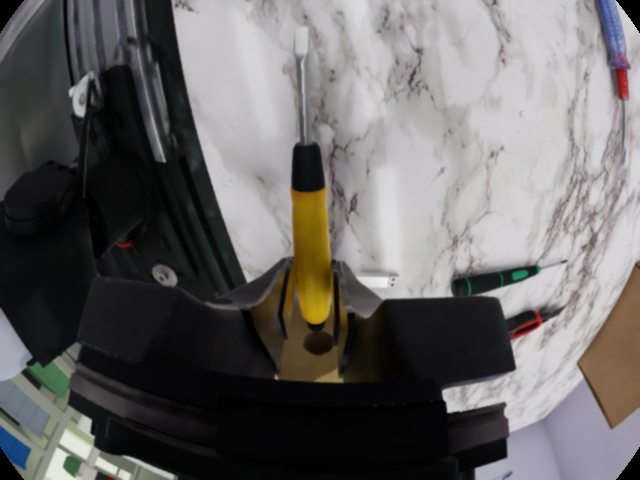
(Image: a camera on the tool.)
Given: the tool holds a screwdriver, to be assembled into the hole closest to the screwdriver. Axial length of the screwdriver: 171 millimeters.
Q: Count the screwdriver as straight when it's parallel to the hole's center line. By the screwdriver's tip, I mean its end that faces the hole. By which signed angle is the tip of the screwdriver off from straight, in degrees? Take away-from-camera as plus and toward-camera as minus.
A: +5°
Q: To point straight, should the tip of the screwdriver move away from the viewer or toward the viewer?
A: toward
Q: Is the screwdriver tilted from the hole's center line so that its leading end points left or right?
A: Left
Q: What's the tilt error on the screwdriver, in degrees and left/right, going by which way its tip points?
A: 2° left
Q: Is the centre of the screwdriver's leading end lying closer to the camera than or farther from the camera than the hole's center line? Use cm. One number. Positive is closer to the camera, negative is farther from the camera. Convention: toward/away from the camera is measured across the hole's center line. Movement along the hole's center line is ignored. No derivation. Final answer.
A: -0.03
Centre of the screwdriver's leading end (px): (316, 327)
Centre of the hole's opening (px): (318, 342)
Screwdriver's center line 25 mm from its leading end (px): (315, 304)
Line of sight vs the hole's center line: 38°
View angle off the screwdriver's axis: 36°
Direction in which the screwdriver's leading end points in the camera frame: [0.03, 0.82, 0.57]
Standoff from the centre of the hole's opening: 1.70 cm
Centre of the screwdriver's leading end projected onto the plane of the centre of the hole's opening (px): (318, 342)
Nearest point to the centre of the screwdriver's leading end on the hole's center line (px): (316, 327)
